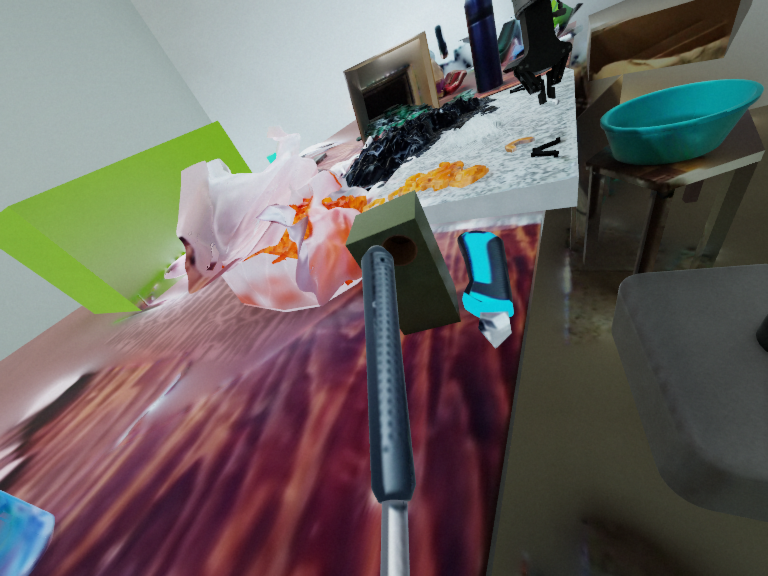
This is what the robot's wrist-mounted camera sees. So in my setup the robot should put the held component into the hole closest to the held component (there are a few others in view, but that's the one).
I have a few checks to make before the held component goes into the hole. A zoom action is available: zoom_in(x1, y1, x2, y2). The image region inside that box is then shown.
zoom_in(290, 180, 450, 340)
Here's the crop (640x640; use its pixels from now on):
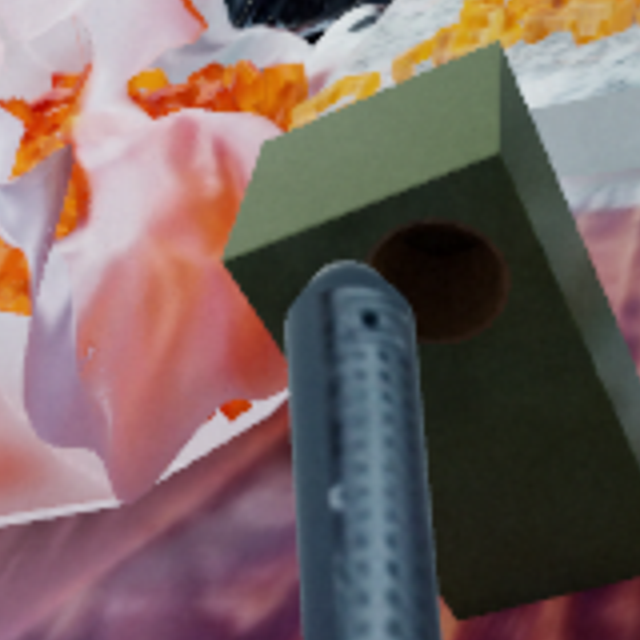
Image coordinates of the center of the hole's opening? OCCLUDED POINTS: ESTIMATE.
(435, 283)
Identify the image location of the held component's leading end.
(347, 291)
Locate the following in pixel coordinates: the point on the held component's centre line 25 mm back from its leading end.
(350, 385)
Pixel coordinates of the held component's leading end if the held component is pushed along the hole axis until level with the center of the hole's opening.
(349, 281)
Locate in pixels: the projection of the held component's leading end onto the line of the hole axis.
(434, 293)
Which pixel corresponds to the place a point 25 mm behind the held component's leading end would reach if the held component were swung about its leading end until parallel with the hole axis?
(332, 374)
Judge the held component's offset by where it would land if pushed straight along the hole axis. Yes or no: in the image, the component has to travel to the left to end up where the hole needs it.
No
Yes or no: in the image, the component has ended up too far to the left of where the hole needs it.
Yes
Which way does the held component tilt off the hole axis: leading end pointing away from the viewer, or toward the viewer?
Toward
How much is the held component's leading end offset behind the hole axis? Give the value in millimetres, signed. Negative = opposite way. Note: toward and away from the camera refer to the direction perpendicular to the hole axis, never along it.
1.9
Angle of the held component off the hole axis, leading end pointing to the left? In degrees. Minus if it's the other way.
8
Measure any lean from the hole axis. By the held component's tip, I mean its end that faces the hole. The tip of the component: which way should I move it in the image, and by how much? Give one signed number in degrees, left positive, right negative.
-8°
